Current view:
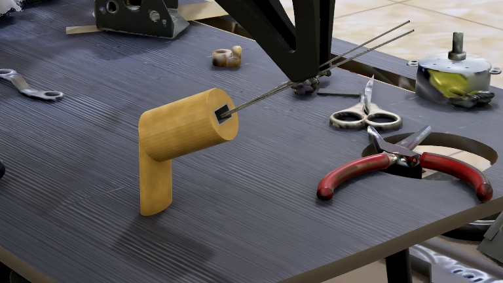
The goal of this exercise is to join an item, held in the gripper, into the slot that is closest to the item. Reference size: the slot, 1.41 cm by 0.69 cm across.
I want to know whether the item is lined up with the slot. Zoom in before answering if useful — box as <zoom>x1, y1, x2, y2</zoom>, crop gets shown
<zoom>190, 70, 290, 170</zoom>
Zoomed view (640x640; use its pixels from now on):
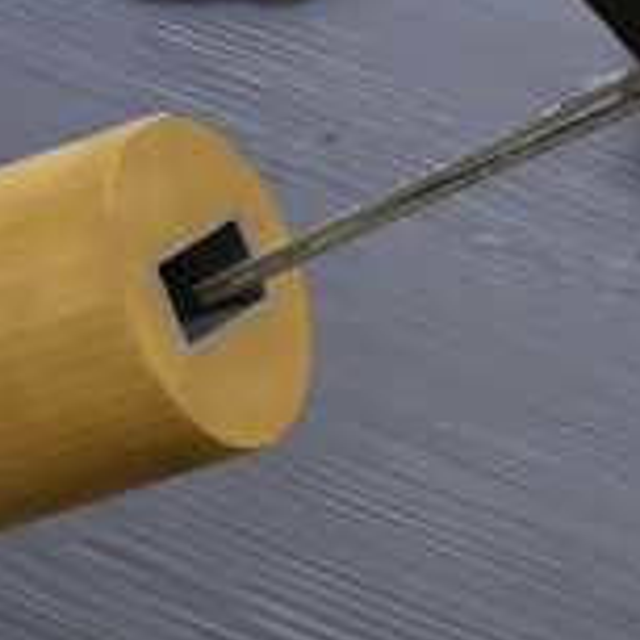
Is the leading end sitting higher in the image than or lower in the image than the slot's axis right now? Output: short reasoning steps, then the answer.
Leading end at [212, 290], slot at [212, 281]
Gap along the axis ≈ 0.6 mm
Pushed straight in, it lands at [206, 292]
Its miss has a component of 9.1 px toward the bottom of the picture
Scale that way ≈ 12.47 px/mm
Offset = 9.1 / 12.47 = 0.7 mm
=> lower
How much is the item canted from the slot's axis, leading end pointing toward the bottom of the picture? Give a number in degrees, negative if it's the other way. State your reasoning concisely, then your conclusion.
Leading end at [212, 290]
30 mm back along its center line: [506, 150]
If it were straight, that would be at [523, 189]
The difference has a component of 41.7 px toward the top of the picture
At about 12.76 px/mm, that's 41.7 / 12.76 = 3.3 mm
Its back end leans asin(3.3 / 30) = 6° that way, so its leading end points toward the bottom of the picture
=> 6
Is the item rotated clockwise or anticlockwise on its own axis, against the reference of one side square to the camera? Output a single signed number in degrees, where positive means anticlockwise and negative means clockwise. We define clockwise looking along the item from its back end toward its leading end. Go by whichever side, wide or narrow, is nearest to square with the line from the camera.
2
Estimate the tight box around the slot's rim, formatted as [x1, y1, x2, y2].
[156, 217, 266, 346]
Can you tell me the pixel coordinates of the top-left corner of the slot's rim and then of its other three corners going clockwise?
[156, 266], [235, 217], [266, 296], [188, 346]
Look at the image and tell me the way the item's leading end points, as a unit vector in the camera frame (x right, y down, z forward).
[-0.78, 0.36, 0.51]
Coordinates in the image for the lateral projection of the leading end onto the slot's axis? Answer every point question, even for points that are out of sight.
[218, 279]
